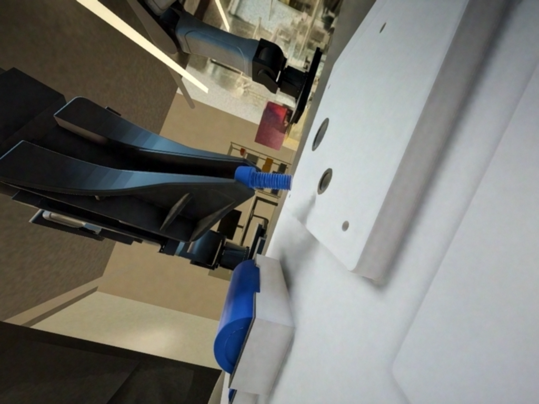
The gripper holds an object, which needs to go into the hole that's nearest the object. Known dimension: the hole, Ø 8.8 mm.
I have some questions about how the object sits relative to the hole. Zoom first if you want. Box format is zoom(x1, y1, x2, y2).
zoom(220, 100, 360, 240)
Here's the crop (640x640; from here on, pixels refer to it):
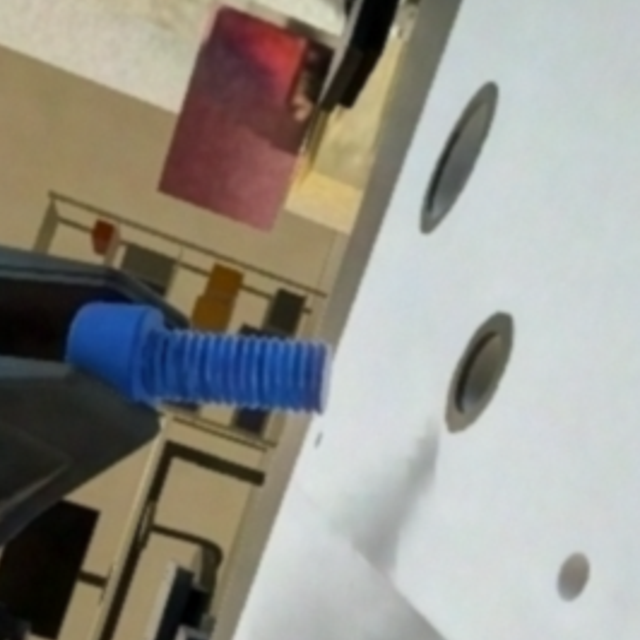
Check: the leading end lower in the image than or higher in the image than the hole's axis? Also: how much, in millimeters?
5.9 mm lower
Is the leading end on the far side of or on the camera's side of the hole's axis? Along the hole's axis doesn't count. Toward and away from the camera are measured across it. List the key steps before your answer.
Leading end at (326, 378), hole at (477, 372)
Gap along the axis ≈ 13.0 mm
Pushed straight in, it lands at (434, 417)
Its miss has a component of 22.2 px away from the camera
Scale that way ≈ 3.32 px/mm
Offset = 22.2 / 3.32 = 6.7 mm
Answer: far side
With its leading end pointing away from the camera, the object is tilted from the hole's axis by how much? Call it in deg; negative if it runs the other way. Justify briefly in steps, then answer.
If it were straight, the object would be seen about 79° from end-on
It's seen about 97° from end-on
Its rear end leans 97 - 79 = 18° away from the camera, so its leading end points towards the camera
Answer: -18
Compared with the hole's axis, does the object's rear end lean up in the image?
no
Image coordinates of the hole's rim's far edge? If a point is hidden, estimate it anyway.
(462, 368)
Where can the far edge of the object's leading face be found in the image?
(331, 376)
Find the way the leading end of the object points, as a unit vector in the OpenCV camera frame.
[0.97, 0.12, -0.23]
